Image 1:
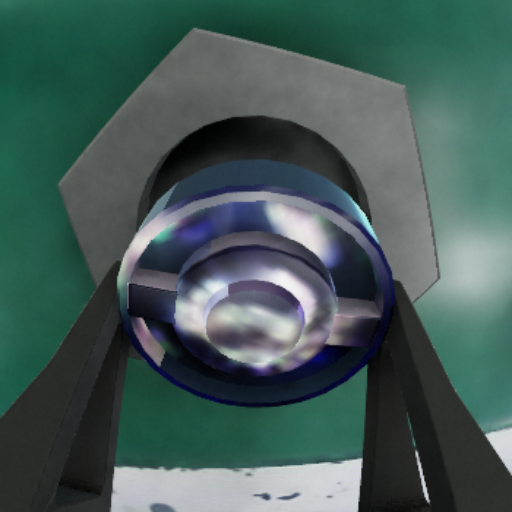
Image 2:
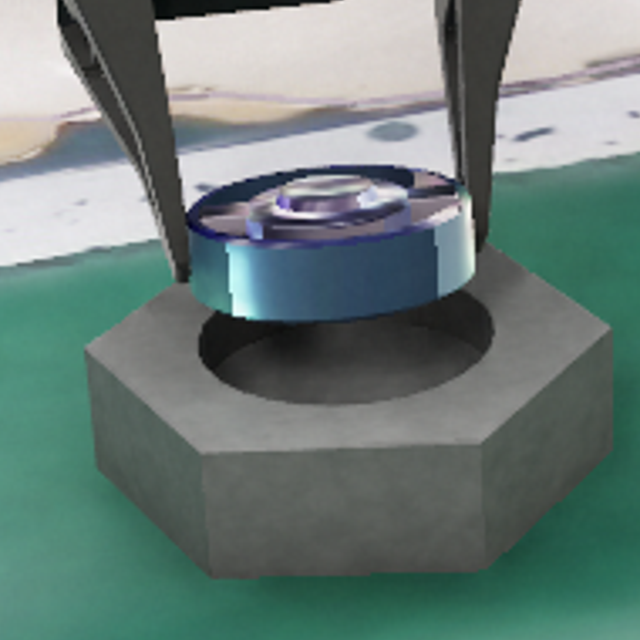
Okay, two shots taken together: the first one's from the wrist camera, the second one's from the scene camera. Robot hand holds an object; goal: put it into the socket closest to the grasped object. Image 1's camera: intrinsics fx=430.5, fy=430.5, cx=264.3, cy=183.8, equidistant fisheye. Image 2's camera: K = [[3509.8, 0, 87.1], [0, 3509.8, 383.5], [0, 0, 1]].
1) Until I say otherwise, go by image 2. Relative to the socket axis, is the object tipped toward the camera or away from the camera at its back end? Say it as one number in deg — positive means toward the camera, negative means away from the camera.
-9

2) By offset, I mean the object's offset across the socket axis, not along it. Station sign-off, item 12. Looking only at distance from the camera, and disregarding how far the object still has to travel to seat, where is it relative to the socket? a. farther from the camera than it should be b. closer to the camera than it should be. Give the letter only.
a
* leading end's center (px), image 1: (256, 275)
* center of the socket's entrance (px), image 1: (253, 237)
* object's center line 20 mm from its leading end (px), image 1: (254, 322)
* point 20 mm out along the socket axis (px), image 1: (252, 264)
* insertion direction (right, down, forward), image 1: [-0.01, -0.20, 0.98]
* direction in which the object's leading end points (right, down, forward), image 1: [0.00, -0.36, 0.93]
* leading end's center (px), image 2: (332, 282)
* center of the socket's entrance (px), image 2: (345, 335)
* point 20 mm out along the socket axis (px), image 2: (340, 256)
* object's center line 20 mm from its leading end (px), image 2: (326, 198)
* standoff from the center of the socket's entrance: 10 mm
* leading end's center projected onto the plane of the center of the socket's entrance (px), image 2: (334, 322)
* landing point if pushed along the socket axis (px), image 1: (256, 260)

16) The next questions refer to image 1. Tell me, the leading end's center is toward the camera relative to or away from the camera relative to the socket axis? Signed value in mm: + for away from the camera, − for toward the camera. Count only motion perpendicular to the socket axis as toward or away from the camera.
7

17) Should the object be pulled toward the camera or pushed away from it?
pulled
